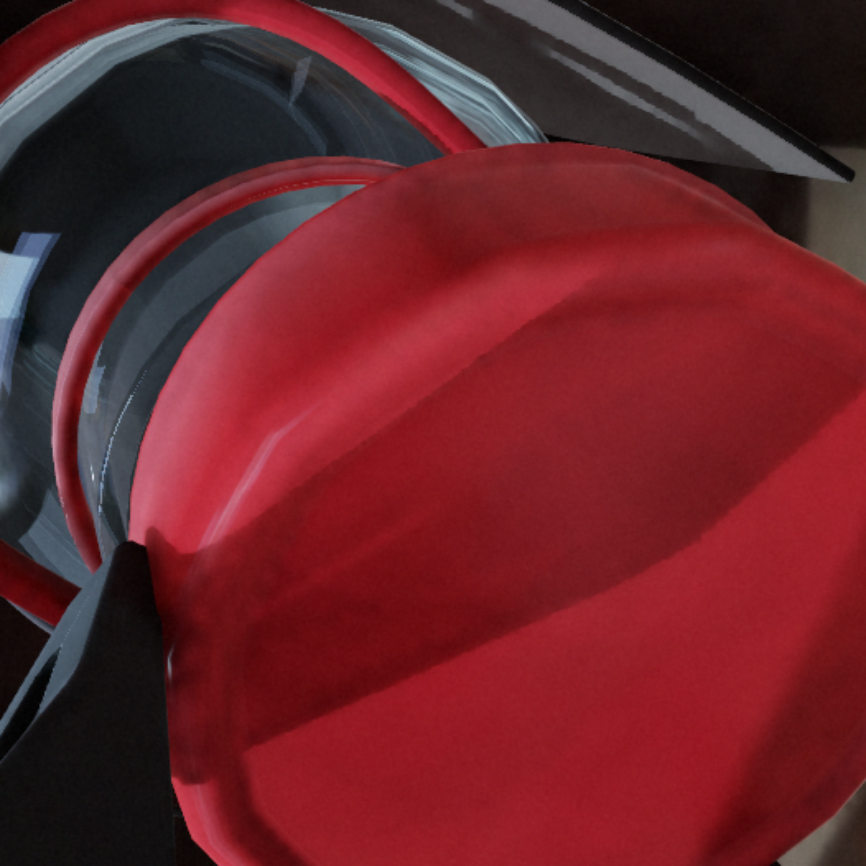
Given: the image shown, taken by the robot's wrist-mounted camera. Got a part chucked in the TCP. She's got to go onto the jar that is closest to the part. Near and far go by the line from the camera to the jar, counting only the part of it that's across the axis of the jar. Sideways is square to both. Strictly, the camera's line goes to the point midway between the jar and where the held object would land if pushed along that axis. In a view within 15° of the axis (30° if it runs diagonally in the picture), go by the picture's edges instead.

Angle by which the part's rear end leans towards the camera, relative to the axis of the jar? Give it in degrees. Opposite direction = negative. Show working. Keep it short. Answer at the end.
Leading end at (513, 516)
30 mm back along its center line: (591, 633)
If it were straight, that would be at (611, 613)
The difference has a component of 2.5 px away from the camera
At about 6.04 px/mm, that's 2.5 / 6.04 = 0.4 mm
Its rear end leans asin(0.4 / 30) = 1° that way, so its leading end points towards the camera
So: -1
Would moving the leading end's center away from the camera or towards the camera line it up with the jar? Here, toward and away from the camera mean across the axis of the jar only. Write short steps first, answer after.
Leading end at (513, 516), jar at (398, 508)
Gap along the axis ≈ 28.2 mm
Pushed straight on, it lands at (446, 449)
Its miss has a component of 11.6 px towards the camera
Scale that way ≈ 5.01 px/mm
Offset = 11.6 / 5.01 = 2.3 mm
So: Away
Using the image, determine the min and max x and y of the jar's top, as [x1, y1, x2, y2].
[100, 222, 644, 752]
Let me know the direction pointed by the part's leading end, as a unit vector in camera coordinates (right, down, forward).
[-0.28, -0.43, 0.85]
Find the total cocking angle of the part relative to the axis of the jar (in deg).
7
